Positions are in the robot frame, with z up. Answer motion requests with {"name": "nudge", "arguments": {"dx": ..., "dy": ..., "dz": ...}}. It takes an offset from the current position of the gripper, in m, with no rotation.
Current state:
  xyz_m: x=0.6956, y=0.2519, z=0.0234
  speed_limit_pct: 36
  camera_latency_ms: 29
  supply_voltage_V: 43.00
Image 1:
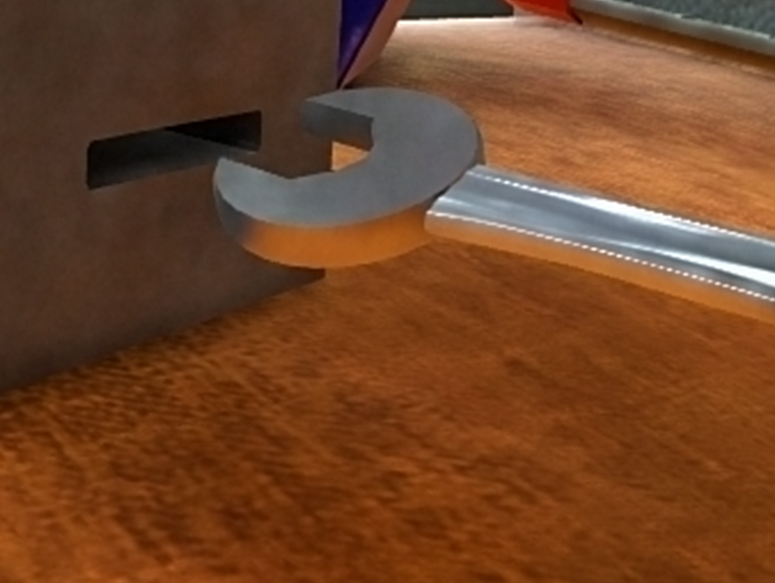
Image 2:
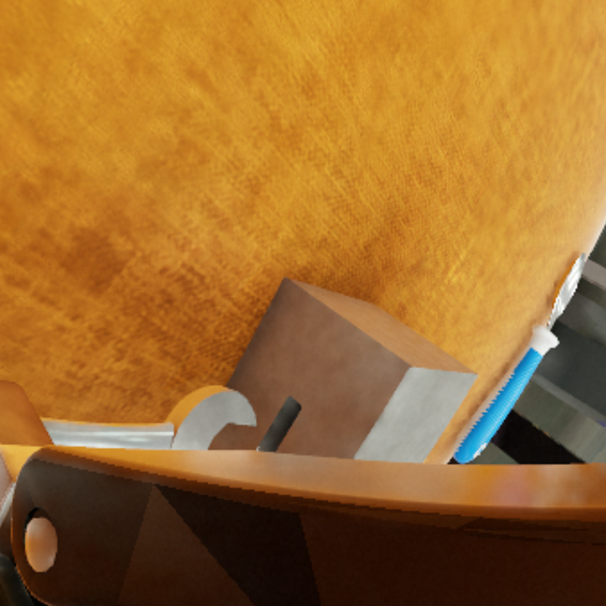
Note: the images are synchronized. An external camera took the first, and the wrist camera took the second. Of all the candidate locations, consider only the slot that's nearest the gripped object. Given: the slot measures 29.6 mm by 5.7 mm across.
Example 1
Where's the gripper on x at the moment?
0.6956 m
